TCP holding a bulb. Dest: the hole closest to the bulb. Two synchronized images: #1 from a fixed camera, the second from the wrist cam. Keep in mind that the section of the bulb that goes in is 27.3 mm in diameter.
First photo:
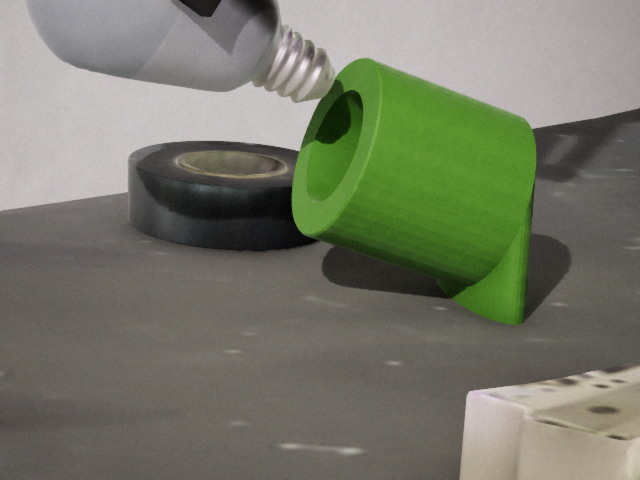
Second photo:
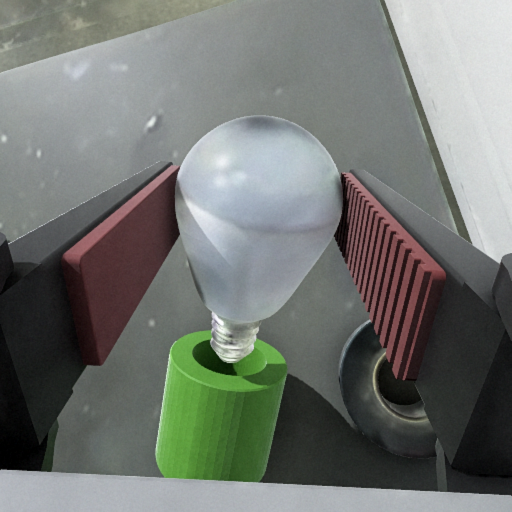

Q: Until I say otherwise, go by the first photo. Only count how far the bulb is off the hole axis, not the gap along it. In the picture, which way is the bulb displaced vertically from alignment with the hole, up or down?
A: Up

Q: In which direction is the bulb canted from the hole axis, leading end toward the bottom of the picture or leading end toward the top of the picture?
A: Down

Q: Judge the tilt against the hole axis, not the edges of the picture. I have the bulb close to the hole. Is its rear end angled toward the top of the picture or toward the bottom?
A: Top
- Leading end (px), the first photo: [330, 86]
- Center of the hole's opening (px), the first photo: [334, 146]
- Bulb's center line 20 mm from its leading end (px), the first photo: [266, 52]
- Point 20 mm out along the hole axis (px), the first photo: [266, 121]
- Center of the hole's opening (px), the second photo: [229, 355]
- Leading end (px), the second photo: [229, 359]
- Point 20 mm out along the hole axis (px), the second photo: [237, 311]
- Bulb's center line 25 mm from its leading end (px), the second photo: [239, 300]
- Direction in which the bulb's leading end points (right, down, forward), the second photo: [-0.17, 0.93, 0.33]
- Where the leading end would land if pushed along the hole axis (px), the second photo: [226, 373]
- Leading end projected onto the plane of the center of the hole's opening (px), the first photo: [350, 94]
